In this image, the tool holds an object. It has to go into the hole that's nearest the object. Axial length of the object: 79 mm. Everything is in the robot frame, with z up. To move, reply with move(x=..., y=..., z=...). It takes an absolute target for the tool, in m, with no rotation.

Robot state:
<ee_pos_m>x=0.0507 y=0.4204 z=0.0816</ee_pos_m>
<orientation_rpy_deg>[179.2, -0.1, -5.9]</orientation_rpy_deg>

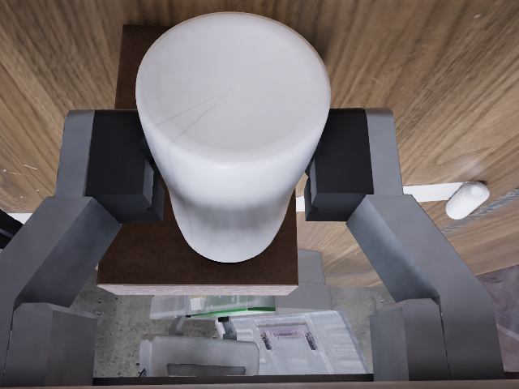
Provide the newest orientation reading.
[179.2, -0.1, -5.9]
